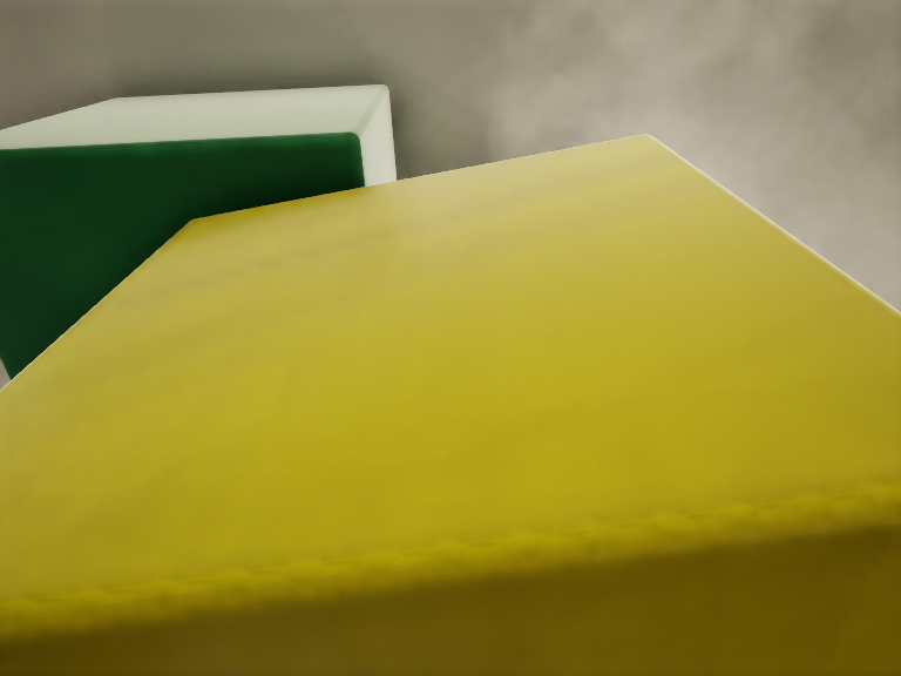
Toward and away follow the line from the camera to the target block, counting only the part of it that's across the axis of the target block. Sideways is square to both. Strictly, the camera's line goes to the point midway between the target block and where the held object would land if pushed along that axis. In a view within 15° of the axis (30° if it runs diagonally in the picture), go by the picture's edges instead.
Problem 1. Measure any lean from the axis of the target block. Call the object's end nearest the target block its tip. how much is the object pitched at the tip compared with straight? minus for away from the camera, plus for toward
+2°

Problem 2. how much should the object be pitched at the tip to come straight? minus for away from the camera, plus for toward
-2°

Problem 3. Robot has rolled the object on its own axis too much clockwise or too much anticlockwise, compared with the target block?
anticlockwise

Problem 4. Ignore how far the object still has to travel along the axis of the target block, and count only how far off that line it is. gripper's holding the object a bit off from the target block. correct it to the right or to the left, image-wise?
to the left

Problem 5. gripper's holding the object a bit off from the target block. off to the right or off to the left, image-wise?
to the right

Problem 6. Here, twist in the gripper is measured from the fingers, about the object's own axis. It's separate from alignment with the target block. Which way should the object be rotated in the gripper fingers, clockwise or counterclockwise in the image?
Clockwise

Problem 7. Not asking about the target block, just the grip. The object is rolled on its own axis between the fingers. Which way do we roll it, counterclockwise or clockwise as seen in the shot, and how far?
Clockwise, 9°

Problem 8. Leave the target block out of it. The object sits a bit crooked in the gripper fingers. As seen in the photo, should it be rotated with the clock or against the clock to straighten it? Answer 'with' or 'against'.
with
